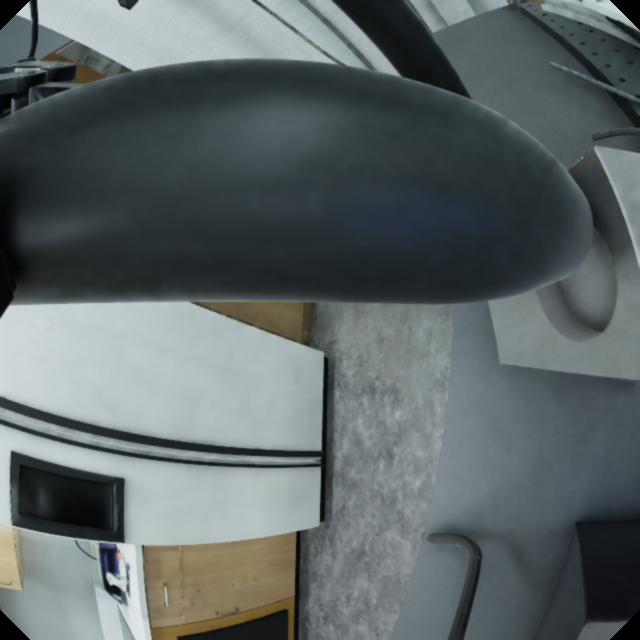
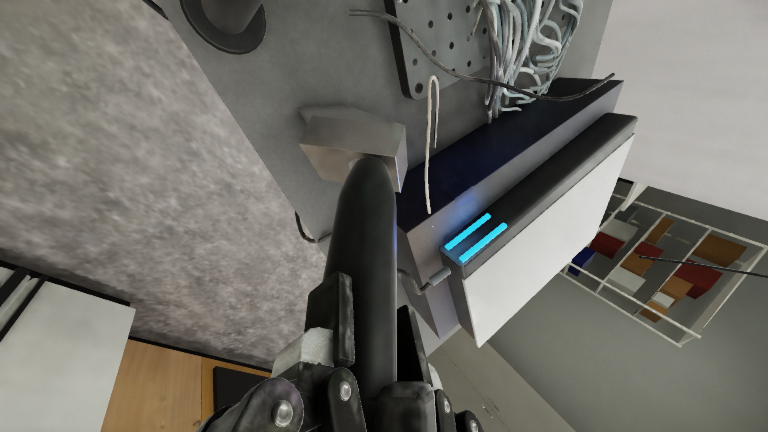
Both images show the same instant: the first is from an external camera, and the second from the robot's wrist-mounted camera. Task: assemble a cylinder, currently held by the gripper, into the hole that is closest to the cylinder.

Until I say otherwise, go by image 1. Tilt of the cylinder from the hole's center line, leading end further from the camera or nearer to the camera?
Further

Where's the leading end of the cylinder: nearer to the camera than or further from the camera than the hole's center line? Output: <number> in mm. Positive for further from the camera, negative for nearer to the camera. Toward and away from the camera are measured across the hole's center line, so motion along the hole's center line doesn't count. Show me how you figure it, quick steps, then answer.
Image 1: leading end at (554, 229), hole at (569, 278)
Image 2: leading end at (370, 168), hole at (369, 171)
Let g be the gap along the axis, d the offset away from image 1's camera, and s the offset downward in image 1
s ≈ -12.6 mm
In image 1 it looks 0.4 mm out along the axis: 0.72 g + 0.69 d + 0.07 s = 0.4
In image 2 it looks 0.2 mm across the axis (right is positive): -0.98 d + 0.22 s = 0.2
Solving: g = 4.7 mm, d = -3.0 mm
So: -3.0

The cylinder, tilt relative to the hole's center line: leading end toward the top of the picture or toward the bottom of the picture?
Down

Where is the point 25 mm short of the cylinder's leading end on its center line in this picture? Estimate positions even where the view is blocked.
(481, 207)

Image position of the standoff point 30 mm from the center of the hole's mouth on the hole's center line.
(476, 300)

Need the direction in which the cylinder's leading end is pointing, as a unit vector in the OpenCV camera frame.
[0.99, 0.01, 0.16]

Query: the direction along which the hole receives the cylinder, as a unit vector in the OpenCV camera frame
[0.97, -0.21, -0.08]

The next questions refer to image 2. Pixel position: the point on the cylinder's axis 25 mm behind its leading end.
(368, 193)

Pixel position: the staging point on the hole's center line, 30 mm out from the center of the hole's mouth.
(357, 204)

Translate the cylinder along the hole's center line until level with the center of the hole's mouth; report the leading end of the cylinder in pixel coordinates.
(372, 163)

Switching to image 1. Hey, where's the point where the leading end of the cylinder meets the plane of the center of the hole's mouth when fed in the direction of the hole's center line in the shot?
(566, 227)
